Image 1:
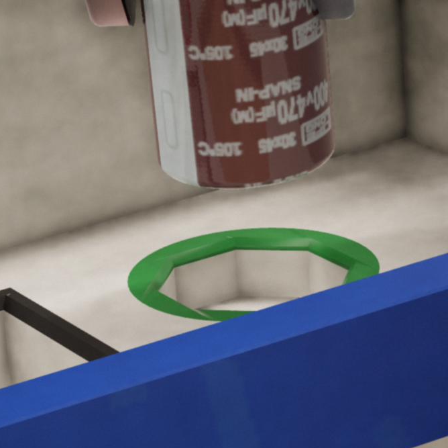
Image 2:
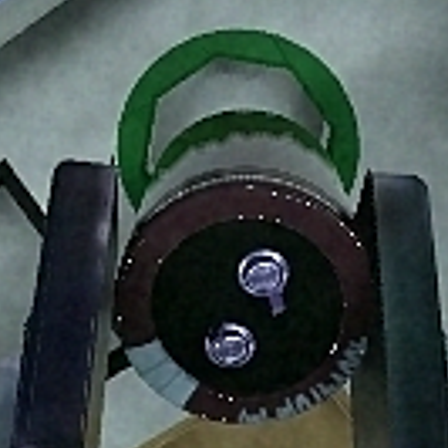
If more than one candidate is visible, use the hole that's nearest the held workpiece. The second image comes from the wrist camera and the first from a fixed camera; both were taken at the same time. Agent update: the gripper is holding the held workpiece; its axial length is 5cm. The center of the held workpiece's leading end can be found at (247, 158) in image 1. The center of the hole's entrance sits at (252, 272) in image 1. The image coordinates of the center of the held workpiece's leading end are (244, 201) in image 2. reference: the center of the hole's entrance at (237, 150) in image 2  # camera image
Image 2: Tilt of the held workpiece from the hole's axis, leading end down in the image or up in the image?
Up
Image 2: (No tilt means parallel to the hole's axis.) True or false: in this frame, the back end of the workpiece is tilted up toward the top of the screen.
False
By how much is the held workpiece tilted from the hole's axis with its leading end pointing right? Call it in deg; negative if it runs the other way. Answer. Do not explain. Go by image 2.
1
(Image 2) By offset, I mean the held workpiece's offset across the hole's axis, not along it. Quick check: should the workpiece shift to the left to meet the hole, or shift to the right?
It should shift to the left.
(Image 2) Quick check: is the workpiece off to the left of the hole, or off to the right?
It's off to the right.
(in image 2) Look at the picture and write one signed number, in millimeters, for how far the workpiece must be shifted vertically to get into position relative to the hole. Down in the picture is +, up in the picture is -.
-4.0 mm
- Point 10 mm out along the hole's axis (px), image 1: (249, 219)
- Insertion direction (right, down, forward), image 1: [0.09, 0.93, 0.35]
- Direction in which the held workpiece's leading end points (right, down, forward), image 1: [0.12, 0.92, 0.38]
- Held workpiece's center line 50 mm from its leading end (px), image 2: (246, 324)
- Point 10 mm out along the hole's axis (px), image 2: (239, 161)
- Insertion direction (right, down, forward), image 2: [-0.01, -0.03, 1.00]
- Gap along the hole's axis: 22.6 mm
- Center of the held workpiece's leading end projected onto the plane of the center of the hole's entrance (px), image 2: (241, 171)
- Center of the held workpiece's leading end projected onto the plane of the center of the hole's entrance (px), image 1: (255, 281)
